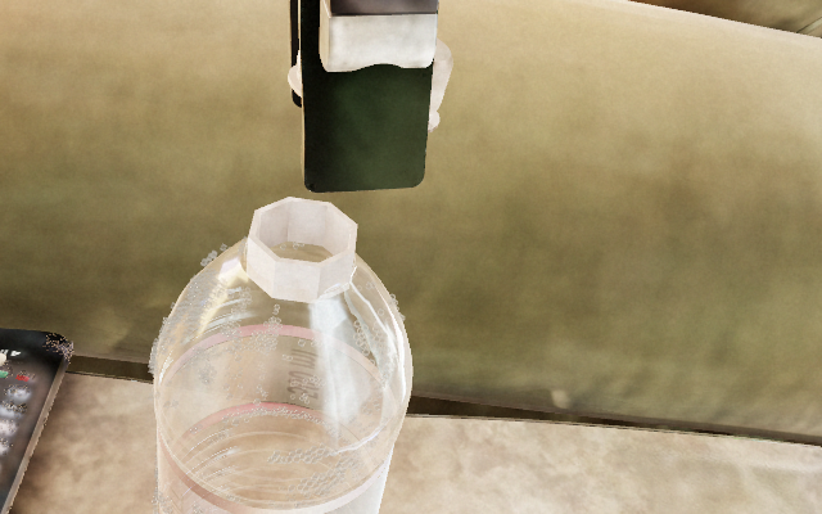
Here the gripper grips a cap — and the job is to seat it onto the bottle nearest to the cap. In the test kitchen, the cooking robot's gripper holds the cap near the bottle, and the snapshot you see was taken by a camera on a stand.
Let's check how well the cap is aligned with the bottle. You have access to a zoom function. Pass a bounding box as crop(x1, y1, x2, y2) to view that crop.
crop(170, 0, 550, 380)
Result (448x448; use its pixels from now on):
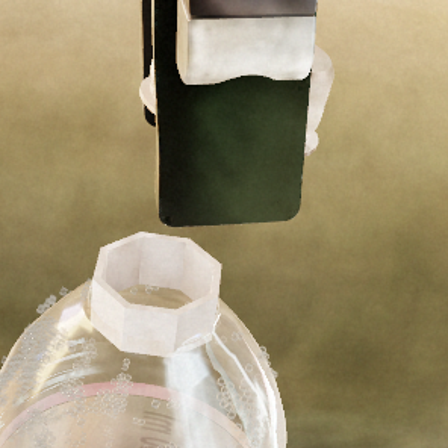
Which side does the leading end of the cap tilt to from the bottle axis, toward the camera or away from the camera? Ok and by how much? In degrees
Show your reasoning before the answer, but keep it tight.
If it were straight, the cap would be seen about 60° from end-on
It's seen about 71° from end-on
Its top leans 71 - 60 = 11° away from the camera, so its leading end points toward the camera
Answer: toward, 11 degrees
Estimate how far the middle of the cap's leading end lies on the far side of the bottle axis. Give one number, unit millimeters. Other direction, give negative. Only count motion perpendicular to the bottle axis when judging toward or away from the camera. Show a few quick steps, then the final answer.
Leading end at (228, 118), bottle at (158, 271)
Gap along the axis ≈ 36.0 mm
Pushed straight on, it lands at (203, 287)
Its miss has a component of 9.5 px toward the camera
Scale that way ≈ 3.37 px/mm
Offset = 9.5 / 3.37 = 2.8 mm
Answer: -2.8
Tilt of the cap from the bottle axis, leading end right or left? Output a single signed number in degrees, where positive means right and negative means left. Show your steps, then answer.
Leading end at (228, 118)
10 mm back along its center line: (246, 60)
If it were straight, that would be at (237, 62)
The difference has a component of 9.7 px right
At about 6.35 px/mm, that's 9.7 / 6.35 = 1.5 mm
Its top leans asin(1.5 / 10) = 9° that way, so its leading end points left
Answer: -9
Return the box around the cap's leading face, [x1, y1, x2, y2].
[139, 78, 316, 161]
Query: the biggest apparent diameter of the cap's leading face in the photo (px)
186 px
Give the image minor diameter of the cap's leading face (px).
61 px
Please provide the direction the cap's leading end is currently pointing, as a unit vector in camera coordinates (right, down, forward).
[-0.31, 0.83, 0.47]
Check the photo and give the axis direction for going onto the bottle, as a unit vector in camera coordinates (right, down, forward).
[-0.16, 0.76, 0.63]
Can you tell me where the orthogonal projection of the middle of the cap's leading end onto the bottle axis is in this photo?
(177, 101)
